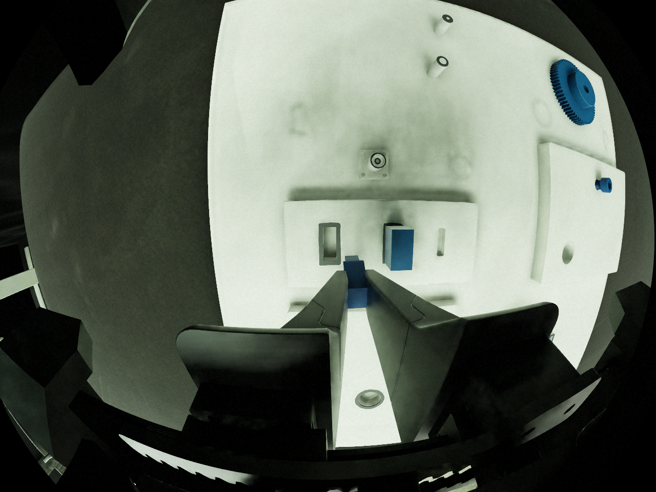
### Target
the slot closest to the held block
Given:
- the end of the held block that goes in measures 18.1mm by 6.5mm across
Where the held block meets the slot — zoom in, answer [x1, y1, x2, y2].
[300, 210, 410, 320]
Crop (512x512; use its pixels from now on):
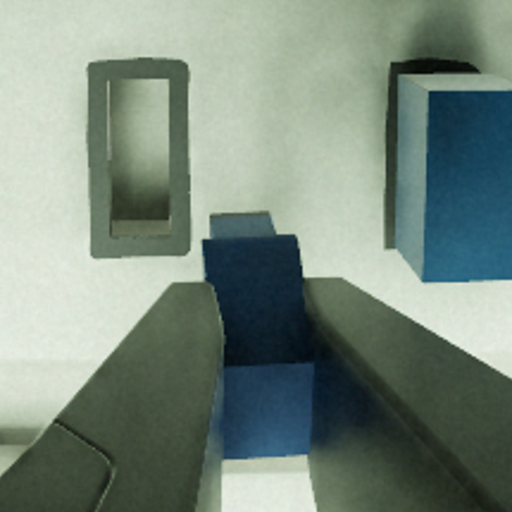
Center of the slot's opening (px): [138, 159]
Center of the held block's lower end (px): [240, 290]
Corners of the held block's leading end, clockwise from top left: [209, 213], [270, 210], [270, 361], [212, 364]
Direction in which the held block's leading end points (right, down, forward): [0.00, -0.33, 0.95]
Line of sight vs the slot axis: 11°
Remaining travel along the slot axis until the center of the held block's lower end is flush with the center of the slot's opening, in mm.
Hard to tell from nearly end-on: probably 10 to 25 mm. A look from the side would help.
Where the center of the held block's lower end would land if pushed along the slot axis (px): [231, 254]
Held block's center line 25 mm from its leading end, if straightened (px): [261, 373]
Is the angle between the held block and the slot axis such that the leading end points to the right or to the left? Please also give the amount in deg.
Left, 1°
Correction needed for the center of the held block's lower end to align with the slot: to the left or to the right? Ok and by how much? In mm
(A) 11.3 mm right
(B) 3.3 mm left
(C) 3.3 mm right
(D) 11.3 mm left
D
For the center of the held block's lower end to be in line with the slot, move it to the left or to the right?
Left
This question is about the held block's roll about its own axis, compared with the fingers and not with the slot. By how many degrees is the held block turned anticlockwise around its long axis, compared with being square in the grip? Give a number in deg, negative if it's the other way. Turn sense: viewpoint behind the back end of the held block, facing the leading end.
1
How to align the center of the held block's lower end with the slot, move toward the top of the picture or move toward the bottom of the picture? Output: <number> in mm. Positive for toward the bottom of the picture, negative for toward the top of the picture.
-11.6
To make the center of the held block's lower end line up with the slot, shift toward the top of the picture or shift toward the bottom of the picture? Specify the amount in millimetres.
Up, 11.6 mm
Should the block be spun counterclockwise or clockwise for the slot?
Clockwise
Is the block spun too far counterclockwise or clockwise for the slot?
Counterclockwise
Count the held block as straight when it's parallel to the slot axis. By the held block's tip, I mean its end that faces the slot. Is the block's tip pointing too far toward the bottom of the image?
No
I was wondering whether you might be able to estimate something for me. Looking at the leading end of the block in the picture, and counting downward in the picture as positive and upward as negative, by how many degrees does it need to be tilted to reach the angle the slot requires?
+8°
